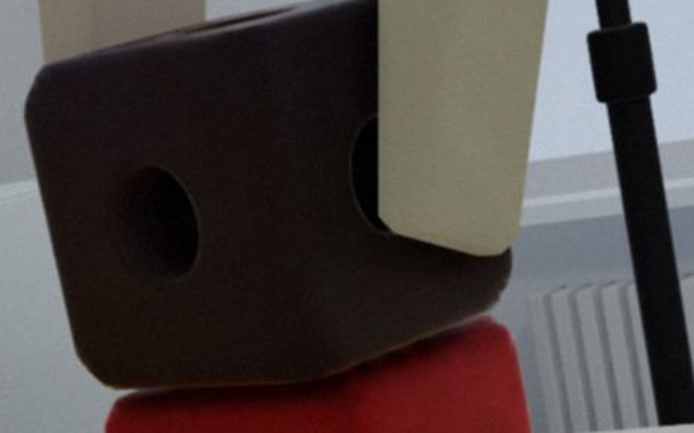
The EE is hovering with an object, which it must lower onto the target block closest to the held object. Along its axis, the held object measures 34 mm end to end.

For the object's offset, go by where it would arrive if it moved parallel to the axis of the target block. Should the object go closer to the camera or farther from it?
Farther

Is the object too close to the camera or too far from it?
Too close

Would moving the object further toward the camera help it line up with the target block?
No

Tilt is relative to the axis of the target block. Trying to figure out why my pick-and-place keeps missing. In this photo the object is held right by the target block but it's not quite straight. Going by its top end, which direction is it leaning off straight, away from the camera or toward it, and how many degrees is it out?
Toward the camera, 2°

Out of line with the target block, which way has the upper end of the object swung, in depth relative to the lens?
Toward the lens
